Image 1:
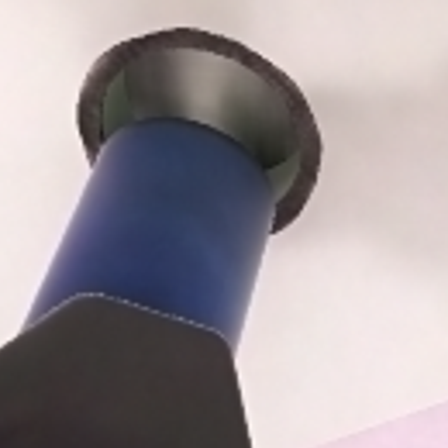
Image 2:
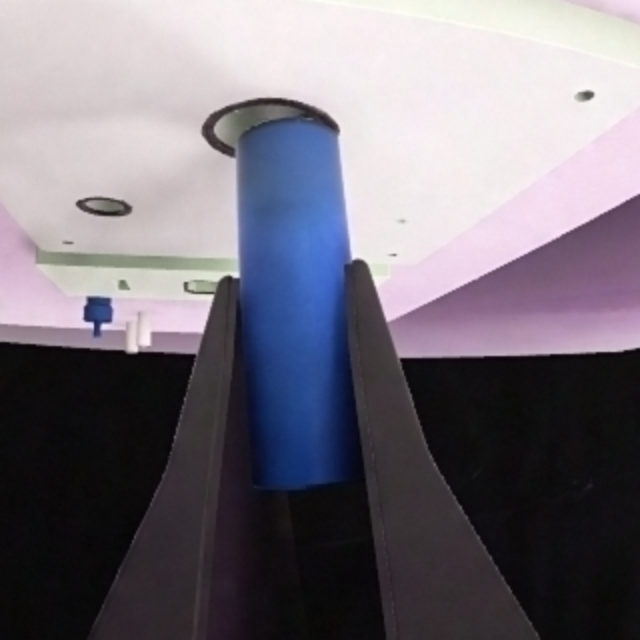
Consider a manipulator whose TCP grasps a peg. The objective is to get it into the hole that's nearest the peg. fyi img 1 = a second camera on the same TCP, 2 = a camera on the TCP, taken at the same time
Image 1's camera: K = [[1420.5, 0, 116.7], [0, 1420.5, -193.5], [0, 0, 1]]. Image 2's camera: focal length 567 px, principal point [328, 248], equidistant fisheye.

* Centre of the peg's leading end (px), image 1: [185, 187]
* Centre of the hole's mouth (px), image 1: [198, 139]
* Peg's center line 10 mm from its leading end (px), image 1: [155, 269]
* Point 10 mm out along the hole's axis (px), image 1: [168, 209]
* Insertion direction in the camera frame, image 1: [0.29, -0.35, 0.89]
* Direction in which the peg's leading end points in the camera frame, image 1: [0.28, -0.43, 0.86]
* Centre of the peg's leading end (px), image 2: [287, 143]
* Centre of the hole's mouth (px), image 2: [270, 133]
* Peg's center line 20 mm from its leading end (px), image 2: [295, 266]
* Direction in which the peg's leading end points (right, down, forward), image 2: [-0.09, -0.94, 0.34]
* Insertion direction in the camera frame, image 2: [-0.03, -0.96, 0.28]
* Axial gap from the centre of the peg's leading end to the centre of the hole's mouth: 2.7 mm
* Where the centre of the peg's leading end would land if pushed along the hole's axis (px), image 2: [287, 128]
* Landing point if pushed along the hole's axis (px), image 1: [192, 169]

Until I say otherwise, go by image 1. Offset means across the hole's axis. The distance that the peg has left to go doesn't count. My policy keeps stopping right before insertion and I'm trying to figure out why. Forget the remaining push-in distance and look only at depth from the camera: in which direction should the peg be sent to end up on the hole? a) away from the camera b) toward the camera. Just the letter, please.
b

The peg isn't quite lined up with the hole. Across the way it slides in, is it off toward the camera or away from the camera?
away

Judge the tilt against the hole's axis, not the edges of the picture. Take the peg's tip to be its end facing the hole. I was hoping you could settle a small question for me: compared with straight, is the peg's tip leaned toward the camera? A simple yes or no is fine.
Yes
